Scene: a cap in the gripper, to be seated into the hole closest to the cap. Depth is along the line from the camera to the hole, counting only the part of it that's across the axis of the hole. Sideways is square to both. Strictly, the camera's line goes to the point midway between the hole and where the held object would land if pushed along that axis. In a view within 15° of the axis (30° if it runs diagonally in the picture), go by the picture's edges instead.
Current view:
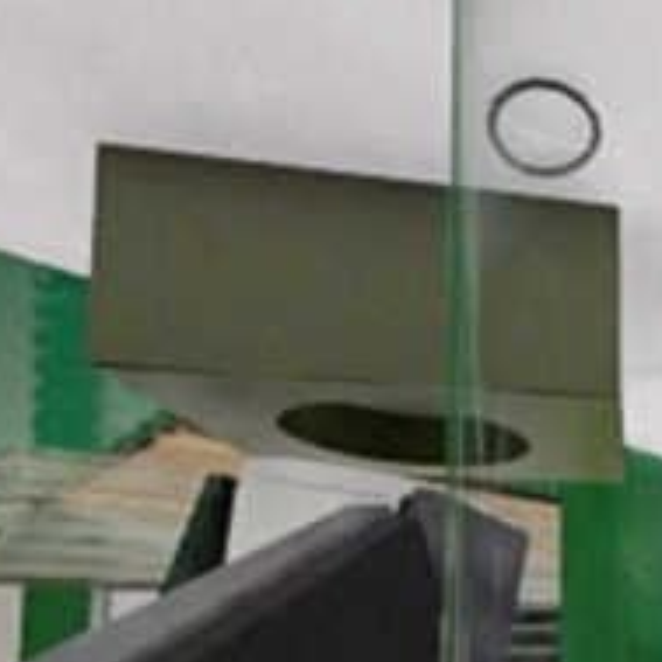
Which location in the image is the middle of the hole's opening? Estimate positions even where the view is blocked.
(411, 438)

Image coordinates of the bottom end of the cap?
(373, 486)

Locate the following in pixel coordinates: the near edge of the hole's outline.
(415, 405)

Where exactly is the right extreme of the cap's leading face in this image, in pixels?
(486, 507)

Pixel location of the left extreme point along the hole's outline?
(276, 424)

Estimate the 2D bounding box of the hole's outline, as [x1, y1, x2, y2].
[275, 401, 530, 467]

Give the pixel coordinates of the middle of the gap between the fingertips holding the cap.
(371, 509)

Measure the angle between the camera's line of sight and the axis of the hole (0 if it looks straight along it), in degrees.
75

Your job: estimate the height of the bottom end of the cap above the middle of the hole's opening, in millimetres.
10.3

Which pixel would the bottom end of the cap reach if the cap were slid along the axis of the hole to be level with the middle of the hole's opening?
(374, 431)

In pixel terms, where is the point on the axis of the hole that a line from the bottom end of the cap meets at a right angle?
(410, 491)

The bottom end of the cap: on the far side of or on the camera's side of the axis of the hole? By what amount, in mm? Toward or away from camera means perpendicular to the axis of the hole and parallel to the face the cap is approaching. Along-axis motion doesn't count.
Hard to tell from this view: probably between 7.0 mm to the camera's side and 4.0 mm to the far side. A closer look or another angle would help.

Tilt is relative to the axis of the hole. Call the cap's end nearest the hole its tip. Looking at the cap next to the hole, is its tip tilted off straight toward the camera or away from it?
Its tip is tilted off toward the camera.

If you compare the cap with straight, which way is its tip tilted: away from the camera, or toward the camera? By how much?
Toward the camera, 5 degrees

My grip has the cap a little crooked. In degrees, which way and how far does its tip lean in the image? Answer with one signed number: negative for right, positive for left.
-7°

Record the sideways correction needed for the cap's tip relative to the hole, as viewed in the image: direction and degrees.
Left, 7°
